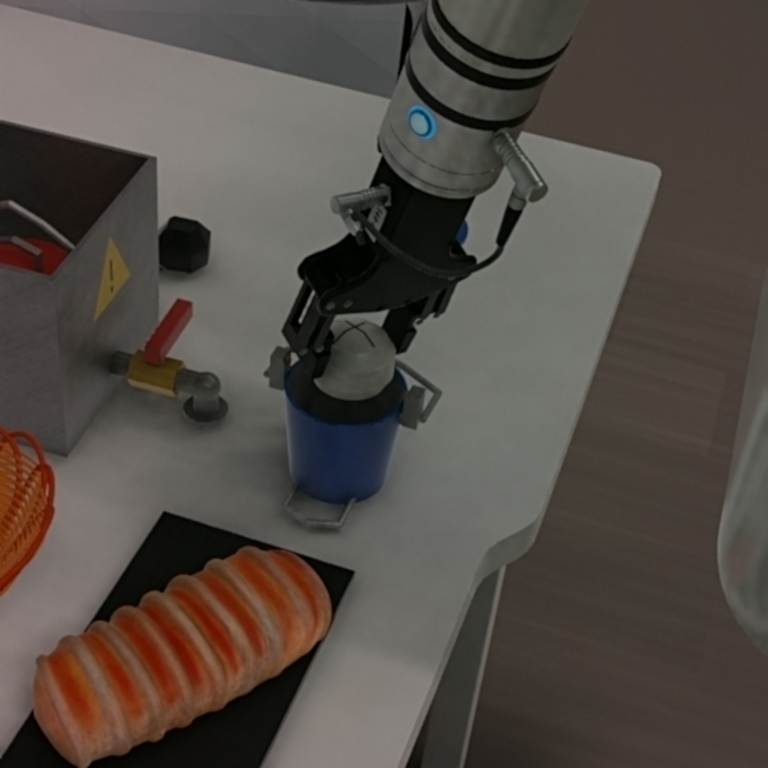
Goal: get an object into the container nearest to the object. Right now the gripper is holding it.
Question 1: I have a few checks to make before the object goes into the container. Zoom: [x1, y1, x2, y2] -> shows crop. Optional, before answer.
[240, 290, 460, 510]
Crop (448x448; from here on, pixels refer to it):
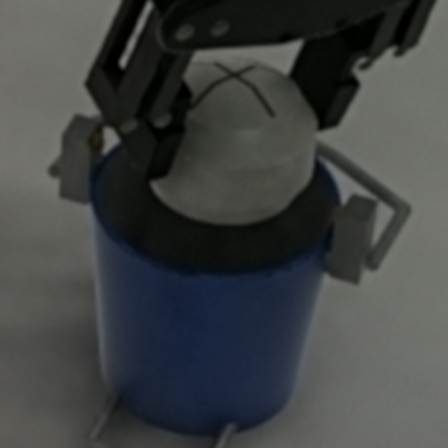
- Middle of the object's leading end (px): (222, 185)
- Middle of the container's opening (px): (216, 195)
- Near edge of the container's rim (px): (208, 275)
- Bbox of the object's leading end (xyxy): [150, 144, 294, 227]
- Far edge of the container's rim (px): (223, 121)
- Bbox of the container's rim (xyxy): [97, 121, 335, 275]
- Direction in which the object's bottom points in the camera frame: [-0.10, 0.82, 0.57]
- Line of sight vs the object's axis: 55 deg
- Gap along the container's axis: 5.8 mm
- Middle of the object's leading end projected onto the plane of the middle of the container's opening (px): (221, 202)

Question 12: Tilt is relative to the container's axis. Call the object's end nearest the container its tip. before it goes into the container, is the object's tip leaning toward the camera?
yes

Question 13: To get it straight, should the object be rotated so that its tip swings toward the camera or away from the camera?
Away from the camera

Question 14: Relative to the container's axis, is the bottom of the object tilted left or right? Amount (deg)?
0 deg

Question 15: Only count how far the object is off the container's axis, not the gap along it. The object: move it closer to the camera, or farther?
Farther

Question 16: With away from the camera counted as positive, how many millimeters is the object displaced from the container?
-2.4 mm

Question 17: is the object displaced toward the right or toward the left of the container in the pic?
toward the right

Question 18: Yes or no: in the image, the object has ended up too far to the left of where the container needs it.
No
